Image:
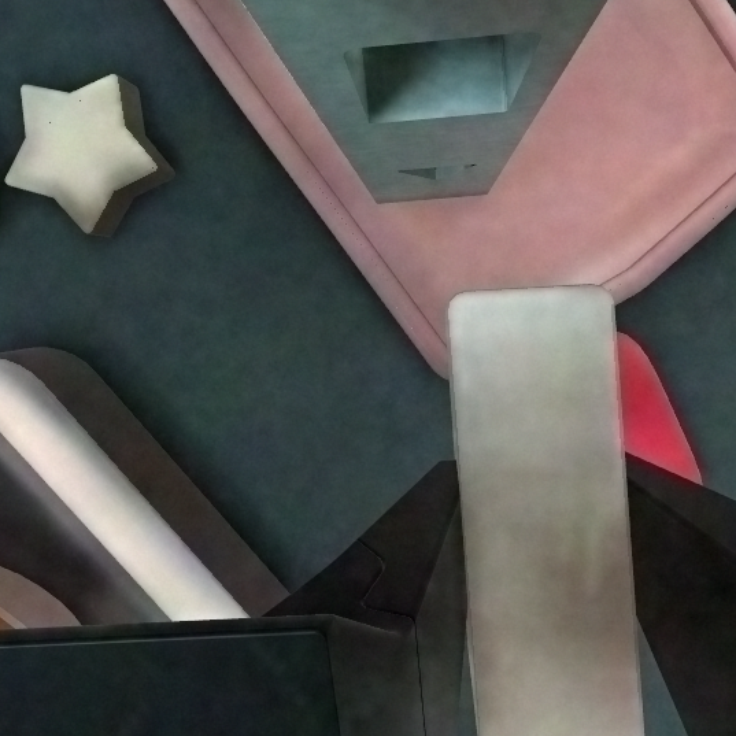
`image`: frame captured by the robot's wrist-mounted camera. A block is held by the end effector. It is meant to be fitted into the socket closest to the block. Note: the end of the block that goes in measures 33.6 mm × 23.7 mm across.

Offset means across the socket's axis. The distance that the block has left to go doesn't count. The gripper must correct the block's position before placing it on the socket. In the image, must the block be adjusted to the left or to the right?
To the left
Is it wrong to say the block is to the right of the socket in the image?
No
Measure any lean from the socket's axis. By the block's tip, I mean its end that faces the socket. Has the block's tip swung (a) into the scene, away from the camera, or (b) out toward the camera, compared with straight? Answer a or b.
a
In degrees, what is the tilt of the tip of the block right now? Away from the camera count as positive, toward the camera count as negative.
+3°
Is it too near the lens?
No
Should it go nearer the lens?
Yes
